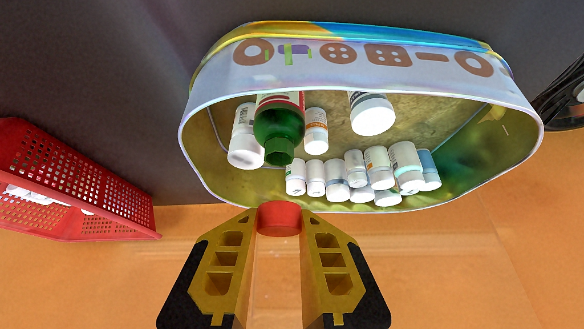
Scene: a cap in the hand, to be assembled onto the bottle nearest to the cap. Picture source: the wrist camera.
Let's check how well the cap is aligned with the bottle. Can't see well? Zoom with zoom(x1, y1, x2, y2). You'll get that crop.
zoom(220, 120, 340, 240)
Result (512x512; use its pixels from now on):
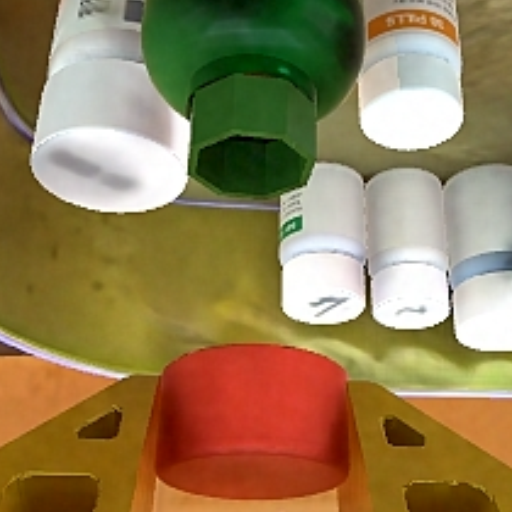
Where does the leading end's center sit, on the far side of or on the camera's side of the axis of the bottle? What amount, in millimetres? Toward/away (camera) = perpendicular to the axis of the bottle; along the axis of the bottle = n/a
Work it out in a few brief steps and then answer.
Leading end at (255, 377), bottle at (251, 167)
Gap along the axis ≈ 36.5 mm
Pushed straight on, it lands at (262, 167)
Its miss has a component of 0.4 px away from the camera
Scale that way ≈ 3.24 px/mm
Offset = 0.4 / 3.24 = 0.1 mm
Answer: 0.1 mm to the far side
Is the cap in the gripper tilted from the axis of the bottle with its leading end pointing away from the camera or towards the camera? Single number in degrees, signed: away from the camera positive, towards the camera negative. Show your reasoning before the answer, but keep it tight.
If it were straight, the cap would be seen about 70° from end-on
It's seen about 70° from end-on
Its tail end leans 70 - 70 = 0°
Answer: 0
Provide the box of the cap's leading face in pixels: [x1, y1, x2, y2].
[161, 342, 348, 407]
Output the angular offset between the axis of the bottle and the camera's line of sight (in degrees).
57
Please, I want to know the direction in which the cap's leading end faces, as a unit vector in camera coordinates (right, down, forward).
[0.00, -0.85, 0.52]
